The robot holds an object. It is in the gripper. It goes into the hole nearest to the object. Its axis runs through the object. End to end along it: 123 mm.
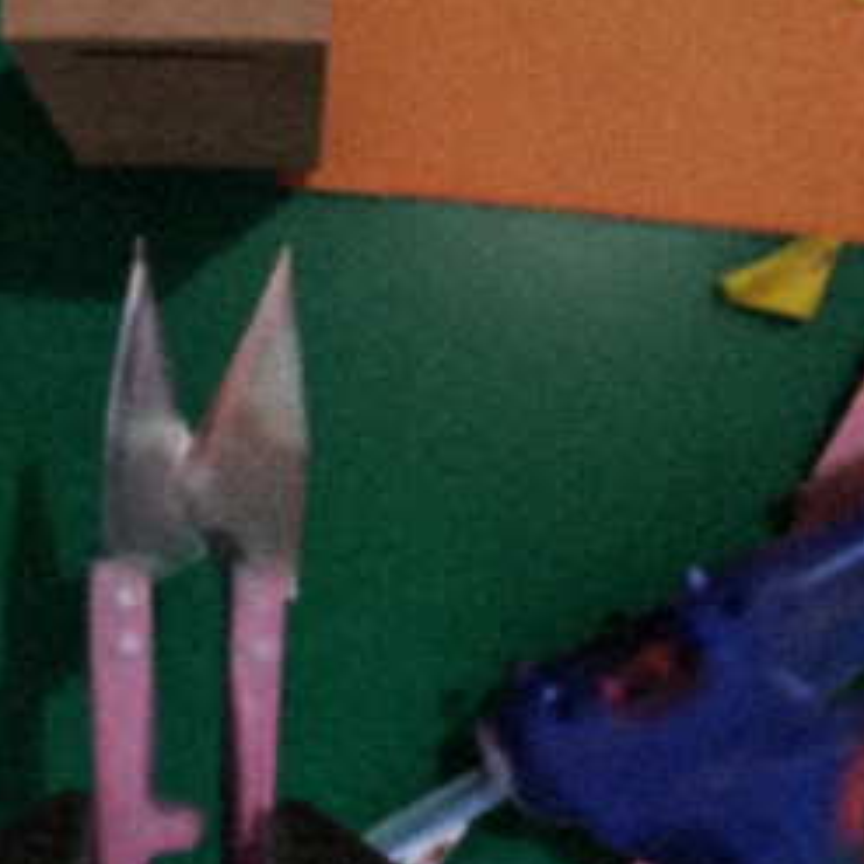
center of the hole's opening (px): (173, 54)
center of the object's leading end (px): (213, 239)
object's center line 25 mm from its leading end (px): (207, 429)
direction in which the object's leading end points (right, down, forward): [0.03, -1.00, 0.05]
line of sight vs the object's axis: 79 degrees
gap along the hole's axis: 26 mm
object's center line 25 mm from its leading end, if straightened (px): (206, 429)
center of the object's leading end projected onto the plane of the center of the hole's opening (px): (222, 52)

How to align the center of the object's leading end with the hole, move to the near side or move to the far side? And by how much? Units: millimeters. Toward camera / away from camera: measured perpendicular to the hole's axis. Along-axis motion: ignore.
far side, 2 mm

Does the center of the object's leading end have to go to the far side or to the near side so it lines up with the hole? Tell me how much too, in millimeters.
far side, 2 mm

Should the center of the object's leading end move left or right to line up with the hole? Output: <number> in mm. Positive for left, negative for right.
7

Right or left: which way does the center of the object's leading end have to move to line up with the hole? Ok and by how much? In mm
left, 7 mm
